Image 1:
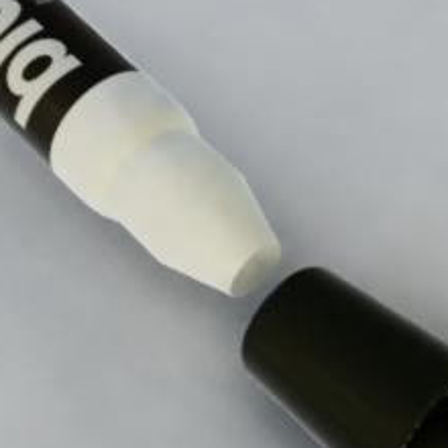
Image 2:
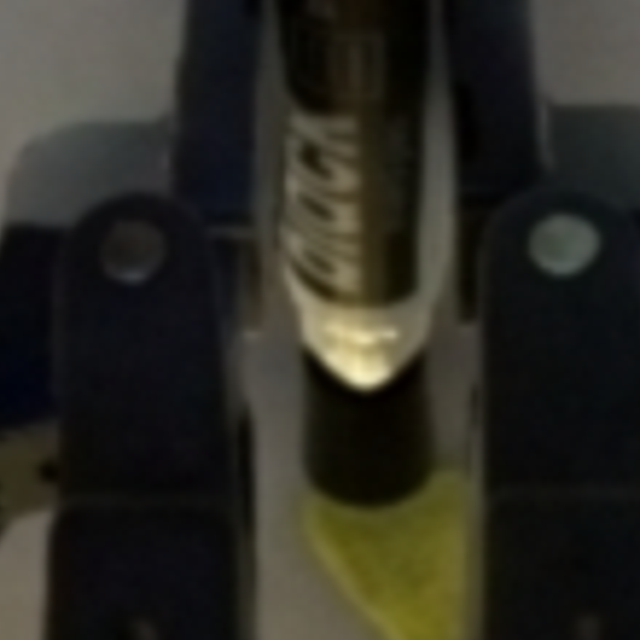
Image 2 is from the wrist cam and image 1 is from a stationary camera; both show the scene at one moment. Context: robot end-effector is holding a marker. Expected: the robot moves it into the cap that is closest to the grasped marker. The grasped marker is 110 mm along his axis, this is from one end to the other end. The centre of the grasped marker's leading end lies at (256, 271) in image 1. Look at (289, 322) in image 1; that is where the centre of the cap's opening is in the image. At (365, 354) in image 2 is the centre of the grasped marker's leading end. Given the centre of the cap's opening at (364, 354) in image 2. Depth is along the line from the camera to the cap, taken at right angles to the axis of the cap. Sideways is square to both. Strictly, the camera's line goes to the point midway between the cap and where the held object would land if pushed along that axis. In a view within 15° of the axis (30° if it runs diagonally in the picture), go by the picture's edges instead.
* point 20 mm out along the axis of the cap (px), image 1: (175, 234)
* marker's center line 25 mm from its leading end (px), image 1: (122, 144)
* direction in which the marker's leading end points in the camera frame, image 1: [0.64, 0.62, -0.45]
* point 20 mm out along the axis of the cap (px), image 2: (359, 253)
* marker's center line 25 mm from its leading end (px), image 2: (364, 253)
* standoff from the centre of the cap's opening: 5.7 mm
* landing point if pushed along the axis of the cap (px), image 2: (366, 381)
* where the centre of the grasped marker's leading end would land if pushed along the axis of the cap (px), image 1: (290, 297)
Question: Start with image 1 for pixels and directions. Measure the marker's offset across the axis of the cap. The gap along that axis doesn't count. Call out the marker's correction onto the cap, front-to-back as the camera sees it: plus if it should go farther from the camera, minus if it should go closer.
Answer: +3.3 mm
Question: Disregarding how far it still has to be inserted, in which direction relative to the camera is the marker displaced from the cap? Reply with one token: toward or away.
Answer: toward
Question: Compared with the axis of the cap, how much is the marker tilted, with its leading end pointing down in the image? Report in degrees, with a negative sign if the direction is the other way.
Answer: 5.9
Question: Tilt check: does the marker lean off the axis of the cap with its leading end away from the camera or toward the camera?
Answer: away
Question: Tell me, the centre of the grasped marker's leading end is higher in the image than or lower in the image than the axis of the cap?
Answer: higher
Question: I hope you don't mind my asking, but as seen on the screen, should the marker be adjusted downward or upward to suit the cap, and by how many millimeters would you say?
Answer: Downward, 2.4 mm
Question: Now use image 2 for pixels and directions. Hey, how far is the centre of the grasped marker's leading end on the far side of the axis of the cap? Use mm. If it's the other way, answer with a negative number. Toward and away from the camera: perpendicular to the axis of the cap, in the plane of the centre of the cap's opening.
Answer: -4.1
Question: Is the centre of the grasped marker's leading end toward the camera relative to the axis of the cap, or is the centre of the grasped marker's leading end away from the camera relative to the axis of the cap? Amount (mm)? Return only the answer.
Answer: toward, 4.1 mm
